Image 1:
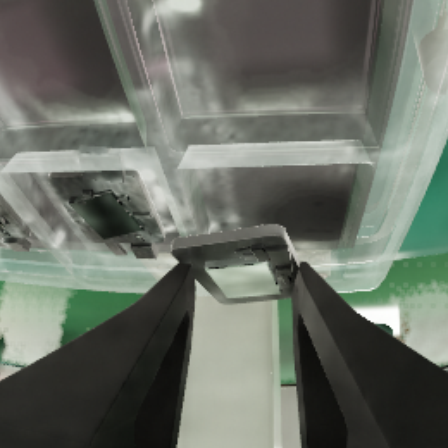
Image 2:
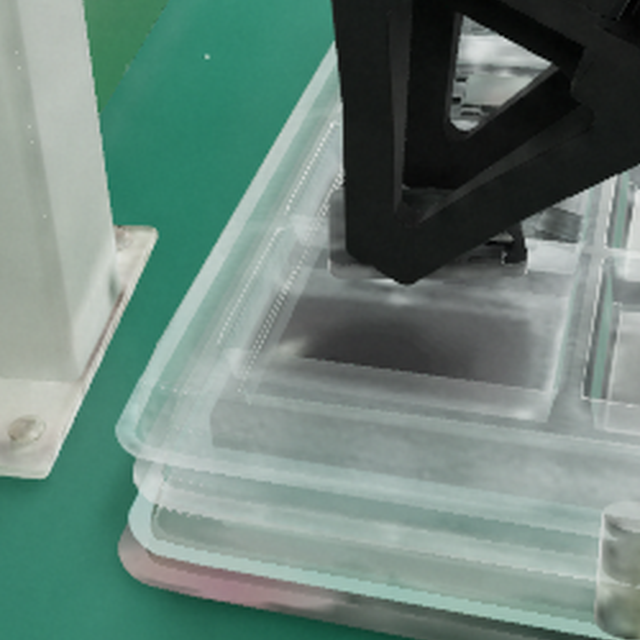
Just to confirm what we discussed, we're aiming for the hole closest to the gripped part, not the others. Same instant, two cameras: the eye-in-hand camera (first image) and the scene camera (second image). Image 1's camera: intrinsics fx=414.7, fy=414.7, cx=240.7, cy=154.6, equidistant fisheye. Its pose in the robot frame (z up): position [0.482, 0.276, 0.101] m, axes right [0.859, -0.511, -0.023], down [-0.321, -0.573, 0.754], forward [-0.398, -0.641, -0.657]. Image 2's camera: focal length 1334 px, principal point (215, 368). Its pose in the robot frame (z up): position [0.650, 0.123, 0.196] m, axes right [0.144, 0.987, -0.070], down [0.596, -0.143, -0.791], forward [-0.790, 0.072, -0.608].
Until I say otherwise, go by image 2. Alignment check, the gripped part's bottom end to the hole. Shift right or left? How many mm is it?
3 mm left
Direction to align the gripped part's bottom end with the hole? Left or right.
left
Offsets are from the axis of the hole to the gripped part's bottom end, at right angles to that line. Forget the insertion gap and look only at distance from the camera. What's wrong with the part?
Too far from the camera.
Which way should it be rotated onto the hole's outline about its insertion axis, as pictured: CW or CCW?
CW
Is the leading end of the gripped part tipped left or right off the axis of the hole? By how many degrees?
1° left
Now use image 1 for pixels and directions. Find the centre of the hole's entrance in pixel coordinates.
(278, 237)
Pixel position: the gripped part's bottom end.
(246, 265)
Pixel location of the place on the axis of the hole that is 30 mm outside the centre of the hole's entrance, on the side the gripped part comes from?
(280, 338)
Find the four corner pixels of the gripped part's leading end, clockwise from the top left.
(167, 238), (281, 221), (311, 285), (221, 296)
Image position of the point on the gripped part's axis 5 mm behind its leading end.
(246, 282)
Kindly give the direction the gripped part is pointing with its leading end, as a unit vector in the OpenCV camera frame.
[0.03, -0.74, 0.67]
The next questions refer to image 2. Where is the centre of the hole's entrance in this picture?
(406, 301)
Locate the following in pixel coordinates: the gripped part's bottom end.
(423, 238)
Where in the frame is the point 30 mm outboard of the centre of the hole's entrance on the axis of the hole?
(409, 168)
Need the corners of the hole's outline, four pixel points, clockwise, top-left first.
(283, 225), (582, 258), (556, 393), (220, 346)
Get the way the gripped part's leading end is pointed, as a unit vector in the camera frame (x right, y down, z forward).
[0.05, 0.79, 0.61]
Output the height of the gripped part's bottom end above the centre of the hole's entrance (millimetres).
9
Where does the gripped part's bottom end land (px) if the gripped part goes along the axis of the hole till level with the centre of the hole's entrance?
(422, 278)
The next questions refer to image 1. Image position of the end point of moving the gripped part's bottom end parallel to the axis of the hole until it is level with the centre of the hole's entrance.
(247, 235)
